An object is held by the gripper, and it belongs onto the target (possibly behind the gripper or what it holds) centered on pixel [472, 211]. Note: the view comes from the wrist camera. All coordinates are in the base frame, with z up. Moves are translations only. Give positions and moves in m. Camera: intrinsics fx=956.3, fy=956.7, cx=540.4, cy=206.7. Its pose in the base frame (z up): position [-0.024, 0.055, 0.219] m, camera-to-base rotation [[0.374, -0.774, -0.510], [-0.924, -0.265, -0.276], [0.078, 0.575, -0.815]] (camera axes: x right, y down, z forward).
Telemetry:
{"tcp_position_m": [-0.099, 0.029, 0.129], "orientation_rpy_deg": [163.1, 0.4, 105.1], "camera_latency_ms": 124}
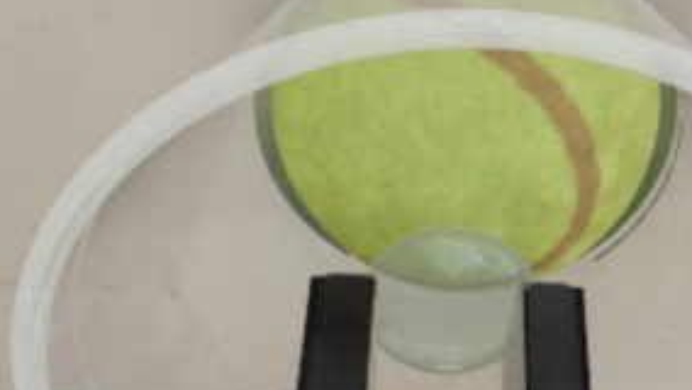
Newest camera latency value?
124 ms
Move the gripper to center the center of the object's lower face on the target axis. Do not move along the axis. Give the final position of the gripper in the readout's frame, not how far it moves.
[-0.102, 0.024, 0.129]
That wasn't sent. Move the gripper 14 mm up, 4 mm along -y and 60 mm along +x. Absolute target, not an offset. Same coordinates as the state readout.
[-0.039, 0.025, 0.143]
